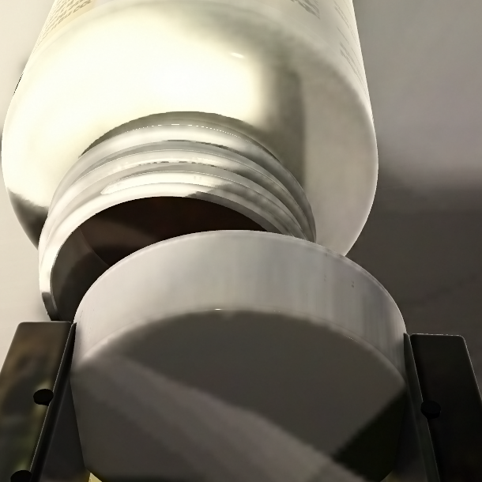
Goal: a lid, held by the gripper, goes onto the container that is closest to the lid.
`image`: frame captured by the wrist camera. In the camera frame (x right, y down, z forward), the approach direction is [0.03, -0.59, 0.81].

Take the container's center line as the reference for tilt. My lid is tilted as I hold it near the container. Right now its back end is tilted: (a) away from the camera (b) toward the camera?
a
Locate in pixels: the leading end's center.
[239, 351]
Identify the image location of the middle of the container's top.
[174, 295]
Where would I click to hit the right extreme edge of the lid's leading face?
[404, 362]
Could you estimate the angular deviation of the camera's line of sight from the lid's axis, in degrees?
50
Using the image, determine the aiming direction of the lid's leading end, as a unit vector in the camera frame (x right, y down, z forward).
[0.03, -0.64, 0.77]
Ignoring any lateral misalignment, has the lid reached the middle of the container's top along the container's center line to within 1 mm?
no
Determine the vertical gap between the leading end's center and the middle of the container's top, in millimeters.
9.3
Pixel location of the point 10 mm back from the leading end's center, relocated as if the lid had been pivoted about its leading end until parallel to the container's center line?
[236, 416]
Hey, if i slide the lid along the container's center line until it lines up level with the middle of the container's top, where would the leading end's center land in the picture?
[241, 297]
